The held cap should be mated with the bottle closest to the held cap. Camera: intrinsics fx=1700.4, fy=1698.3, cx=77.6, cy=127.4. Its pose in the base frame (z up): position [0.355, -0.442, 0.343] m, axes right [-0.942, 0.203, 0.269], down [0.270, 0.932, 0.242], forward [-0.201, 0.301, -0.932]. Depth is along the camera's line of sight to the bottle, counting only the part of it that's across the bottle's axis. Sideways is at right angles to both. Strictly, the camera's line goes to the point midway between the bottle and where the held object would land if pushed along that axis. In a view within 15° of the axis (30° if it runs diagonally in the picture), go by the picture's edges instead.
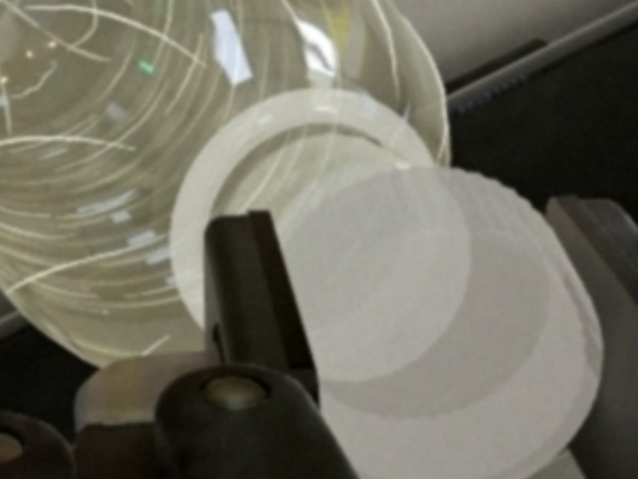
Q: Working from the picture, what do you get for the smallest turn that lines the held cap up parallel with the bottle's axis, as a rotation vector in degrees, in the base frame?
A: [4, -17, 0]

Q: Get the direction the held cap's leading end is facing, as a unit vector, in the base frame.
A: [-0.29, -0.06, -0.96]

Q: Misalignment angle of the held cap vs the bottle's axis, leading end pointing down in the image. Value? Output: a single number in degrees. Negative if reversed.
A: -15

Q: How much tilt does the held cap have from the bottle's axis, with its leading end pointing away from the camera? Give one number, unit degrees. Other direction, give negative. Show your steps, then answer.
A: Leading end at (416, 303)
10 mm back along its center line: (436, 354)
If it were straight, that would be at (466, 341)
The difference has a component of 12.4 px closer to the camera
At about 9.27 px/mm, that's 12.4 / 9.27 = 1.3 mm
Its back end leans asin(1.3 / 10) = 7° that way, so its leading end points farther from the camera
Final answer: 7

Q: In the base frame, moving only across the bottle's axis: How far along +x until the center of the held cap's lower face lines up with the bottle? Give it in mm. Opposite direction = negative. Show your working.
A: Move down in the image ≈ 0.6 mm, along [0.77, 0.63, 0.00]
Move farther from the camera ≈ 0.0 mm, along [-0.63, 0.77, 0.00]
x: 0.6 × 0.77 + 0.0 × -0.63 = 0.5 mm
Final answer: 0.5

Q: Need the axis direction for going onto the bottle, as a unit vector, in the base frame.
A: [0.00, 0.00, -1.00]
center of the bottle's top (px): (366, 273)
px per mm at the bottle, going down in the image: 9.8
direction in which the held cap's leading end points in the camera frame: [0.00, -0.37, 0.93]
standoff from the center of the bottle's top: 10.6 mm
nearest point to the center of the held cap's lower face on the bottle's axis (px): (413, 308)
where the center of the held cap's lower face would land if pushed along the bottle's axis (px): (369, 268)
